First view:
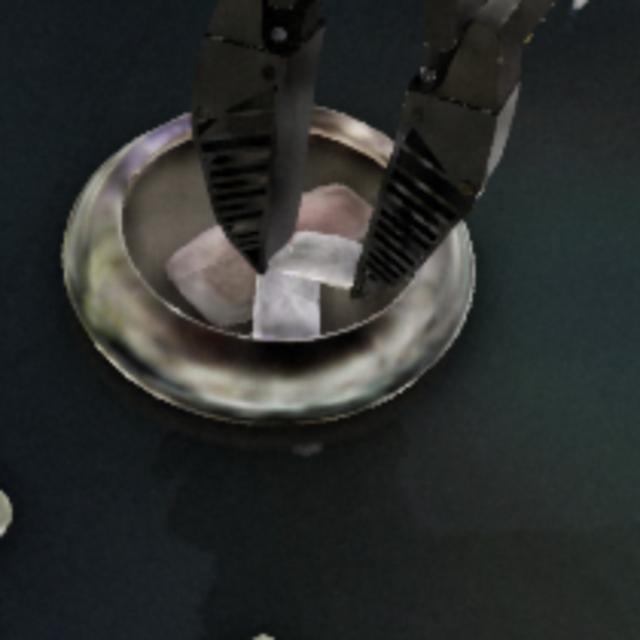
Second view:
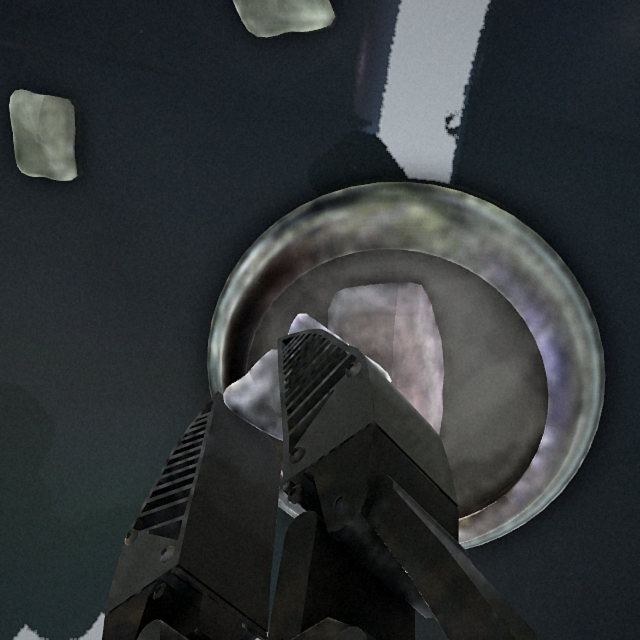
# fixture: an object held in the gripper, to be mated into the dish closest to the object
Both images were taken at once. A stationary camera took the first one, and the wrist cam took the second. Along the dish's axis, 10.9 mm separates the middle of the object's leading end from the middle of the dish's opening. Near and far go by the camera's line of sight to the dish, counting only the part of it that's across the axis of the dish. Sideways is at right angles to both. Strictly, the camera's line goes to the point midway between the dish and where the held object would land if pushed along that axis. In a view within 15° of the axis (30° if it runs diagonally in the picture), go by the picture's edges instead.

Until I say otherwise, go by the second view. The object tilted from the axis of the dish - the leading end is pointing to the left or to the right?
left
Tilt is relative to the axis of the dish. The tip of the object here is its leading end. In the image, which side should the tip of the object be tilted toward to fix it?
Right
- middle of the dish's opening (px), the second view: (389, 399)
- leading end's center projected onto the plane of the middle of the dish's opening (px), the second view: (291, 384)
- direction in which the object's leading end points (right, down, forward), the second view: [-0.14, -0.55, 0.83]
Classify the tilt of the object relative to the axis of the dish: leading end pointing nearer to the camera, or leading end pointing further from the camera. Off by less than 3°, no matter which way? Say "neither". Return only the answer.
nearer
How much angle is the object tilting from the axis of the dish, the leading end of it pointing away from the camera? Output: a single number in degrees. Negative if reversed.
-9
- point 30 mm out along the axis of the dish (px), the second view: (376, 445)
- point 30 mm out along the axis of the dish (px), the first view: (286, 139)
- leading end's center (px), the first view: (323, 262)
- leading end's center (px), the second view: (282, 398)
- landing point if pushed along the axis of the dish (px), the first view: (318, 288)
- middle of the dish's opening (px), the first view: (275, 215)
